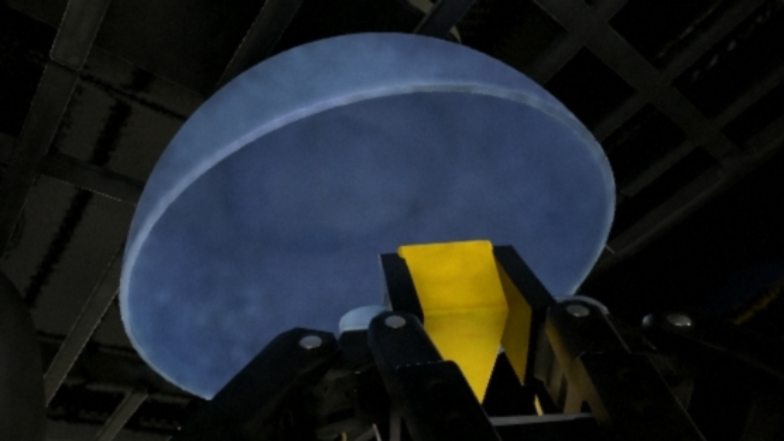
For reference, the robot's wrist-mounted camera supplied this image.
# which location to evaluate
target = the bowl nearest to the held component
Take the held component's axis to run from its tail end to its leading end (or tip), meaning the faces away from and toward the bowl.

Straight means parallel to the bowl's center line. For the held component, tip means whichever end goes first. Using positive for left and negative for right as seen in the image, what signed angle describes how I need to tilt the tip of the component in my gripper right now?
6.1°
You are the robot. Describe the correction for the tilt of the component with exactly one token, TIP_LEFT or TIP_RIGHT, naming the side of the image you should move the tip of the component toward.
TIP_LEFT
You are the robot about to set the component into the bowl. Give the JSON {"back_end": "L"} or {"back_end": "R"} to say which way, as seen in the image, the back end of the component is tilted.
{"back_end": "L"}
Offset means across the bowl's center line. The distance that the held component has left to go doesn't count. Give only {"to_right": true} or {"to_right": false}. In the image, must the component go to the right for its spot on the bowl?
{"to_right": false}
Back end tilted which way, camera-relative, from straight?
Toward the camera.
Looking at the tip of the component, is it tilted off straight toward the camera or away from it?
Away
